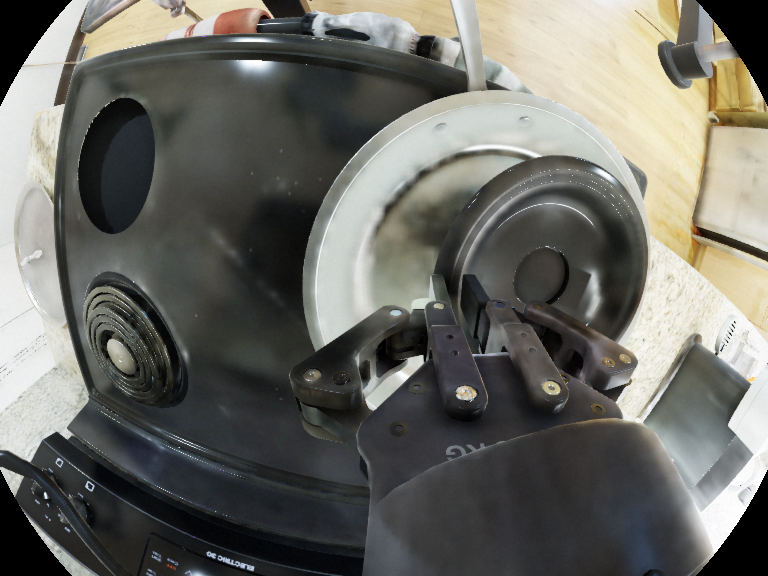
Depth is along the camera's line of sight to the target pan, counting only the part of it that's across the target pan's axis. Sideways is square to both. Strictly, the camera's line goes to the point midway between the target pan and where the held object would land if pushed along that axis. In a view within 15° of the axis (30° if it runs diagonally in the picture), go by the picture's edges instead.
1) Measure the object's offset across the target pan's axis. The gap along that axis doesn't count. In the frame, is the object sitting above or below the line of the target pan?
Above
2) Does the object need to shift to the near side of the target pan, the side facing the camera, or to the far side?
near
